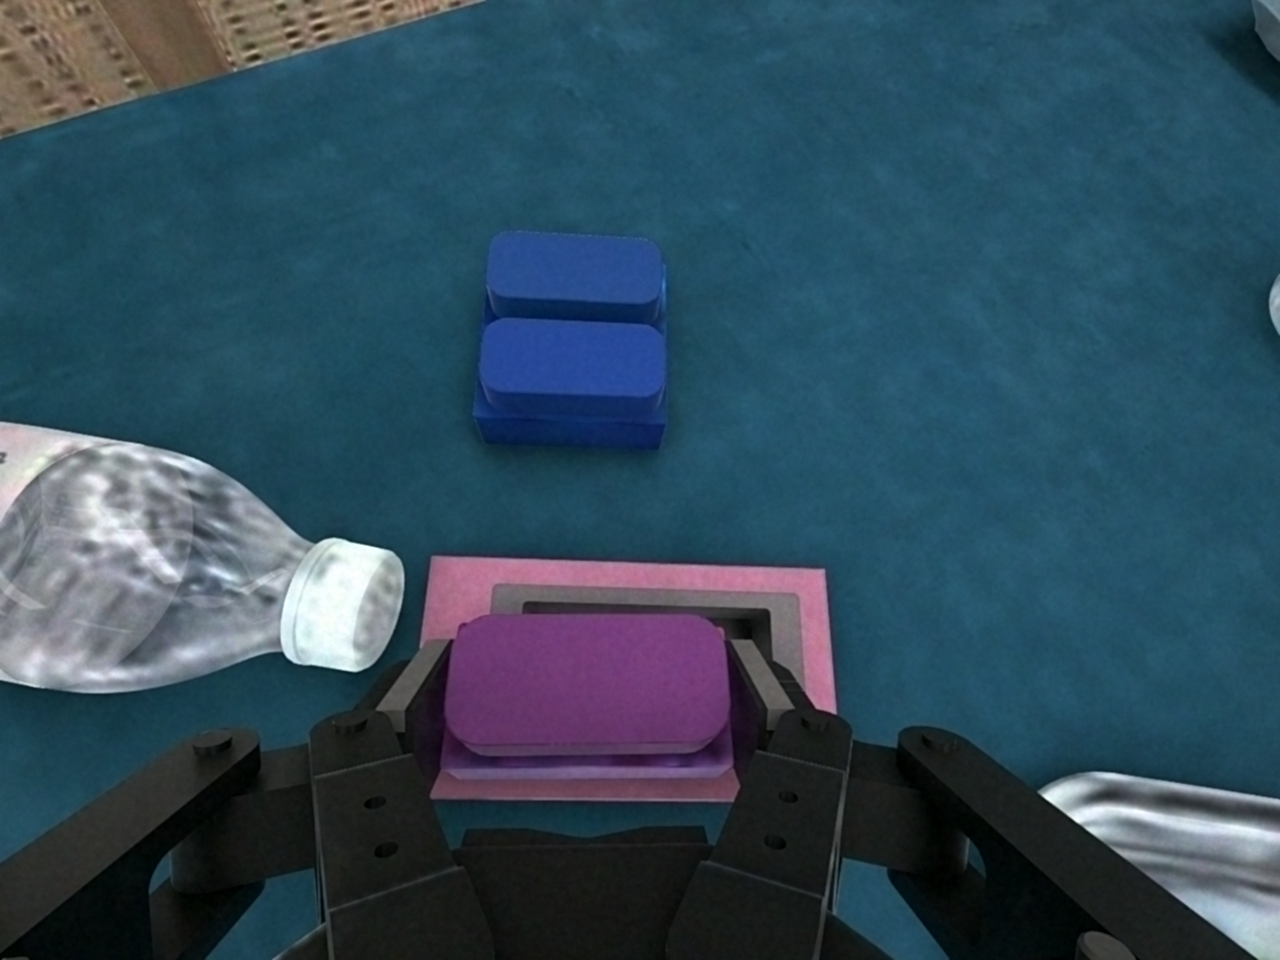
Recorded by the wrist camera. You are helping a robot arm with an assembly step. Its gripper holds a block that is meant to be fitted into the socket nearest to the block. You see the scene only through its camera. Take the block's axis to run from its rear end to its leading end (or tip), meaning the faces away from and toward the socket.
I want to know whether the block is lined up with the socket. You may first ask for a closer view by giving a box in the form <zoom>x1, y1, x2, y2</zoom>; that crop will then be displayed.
<zoom>180, 340, 800, 960</zoom>
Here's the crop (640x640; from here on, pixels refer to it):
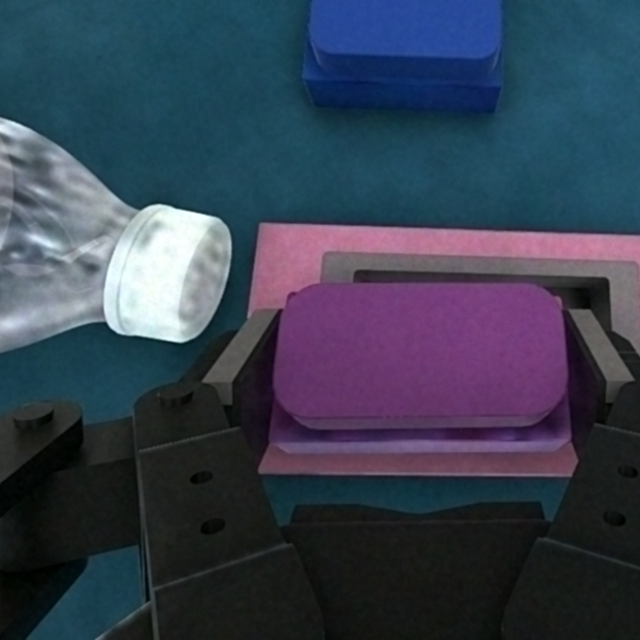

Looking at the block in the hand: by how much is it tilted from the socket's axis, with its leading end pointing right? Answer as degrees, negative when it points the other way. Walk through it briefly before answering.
Leading end at [425, 383]
30 mm back along its center line: [426, 353]
If it were straight, that would be at [426, 384]
The difference has a component of 0.2 px left
At about 5.03 px/mm, that's 0.2 / 5.03 = 0.0 mm
Its rear end leans asin(0.0 / 30) = 0° that way
So: 0

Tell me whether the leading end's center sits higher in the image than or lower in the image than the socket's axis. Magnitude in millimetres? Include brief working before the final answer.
Leading end at [425, 383], socket at [482, 345]
Gap along the axis ≈ 5.3 mm
Pushed straight in, it lands at [425, 383]
Its miss has a component of 37.7 px down in the image
Scale that way ≈ 4.2 px/mm
Offset = 37.7 / 4.2 = 9.0 mm
So: Lower, 9.0 mm

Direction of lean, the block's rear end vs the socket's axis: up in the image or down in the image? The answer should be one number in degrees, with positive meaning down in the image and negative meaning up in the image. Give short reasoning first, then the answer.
Leading end at [425, 383]
30 mm back along its center line: [426, 353]
If it were straight, that would be at [426, 384]
The difference has a component of 31.1 px up in the image
At about 5.31 px/mm, that's 31.1 / 5.31 = 5.9 mm
Its rear end leans asin(5.9 / 30) = 11° that way, so its leading end points down in the image
So: -11
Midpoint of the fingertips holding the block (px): [424, 352]
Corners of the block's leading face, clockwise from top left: [303, 318], [547, 321], [556, 453], [286, 453]
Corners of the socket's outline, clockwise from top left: [353, 269], [609, 276], [616, 425], [341, 421]
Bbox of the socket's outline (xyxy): [341, 269, 616, 425]
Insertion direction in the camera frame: [-0.08, 0.34, 0.94]
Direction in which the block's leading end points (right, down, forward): [-0.07, 0.51, 0.86]
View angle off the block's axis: 11°
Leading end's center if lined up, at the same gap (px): [484, 344]
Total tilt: 11°
